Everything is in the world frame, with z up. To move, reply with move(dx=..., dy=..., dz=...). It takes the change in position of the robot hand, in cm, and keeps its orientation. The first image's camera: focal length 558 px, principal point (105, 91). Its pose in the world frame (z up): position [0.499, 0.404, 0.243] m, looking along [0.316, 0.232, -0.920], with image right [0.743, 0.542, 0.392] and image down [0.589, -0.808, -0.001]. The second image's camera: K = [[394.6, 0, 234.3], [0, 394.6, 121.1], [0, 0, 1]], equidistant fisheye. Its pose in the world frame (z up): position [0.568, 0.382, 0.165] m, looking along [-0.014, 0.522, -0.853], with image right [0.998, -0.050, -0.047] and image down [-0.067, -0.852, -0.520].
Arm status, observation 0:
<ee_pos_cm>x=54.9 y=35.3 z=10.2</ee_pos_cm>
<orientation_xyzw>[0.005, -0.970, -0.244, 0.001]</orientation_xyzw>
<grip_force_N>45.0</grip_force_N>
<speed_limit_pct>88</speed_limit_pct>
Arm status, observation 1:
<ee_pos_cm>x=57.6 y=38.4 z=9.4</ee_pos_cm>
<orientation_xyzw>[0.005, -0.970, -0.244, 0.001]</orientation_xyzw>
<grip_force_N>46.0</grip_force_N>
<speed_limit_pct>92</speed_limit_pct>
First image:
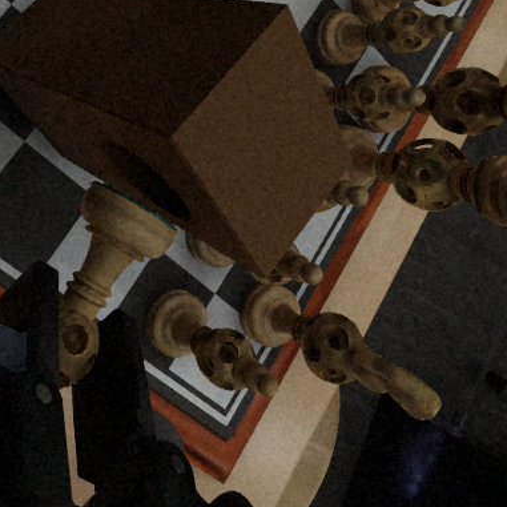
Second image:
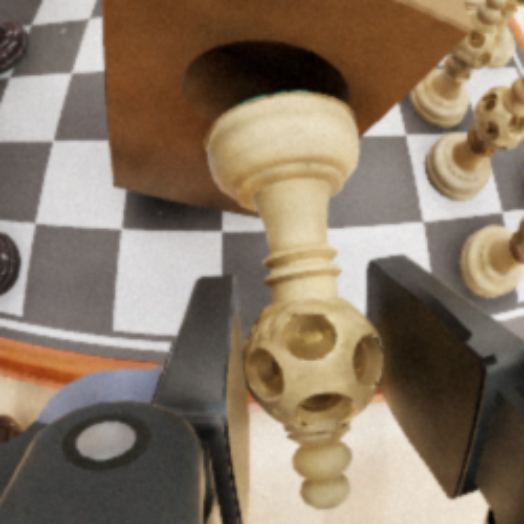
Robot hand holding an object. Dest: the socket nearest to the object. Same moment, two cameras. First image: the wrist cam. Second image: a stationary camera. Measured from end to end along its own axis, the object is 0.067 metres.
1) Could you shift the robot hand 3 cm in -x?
move(dx=-3.0, dy=0.0, dz=0.0)
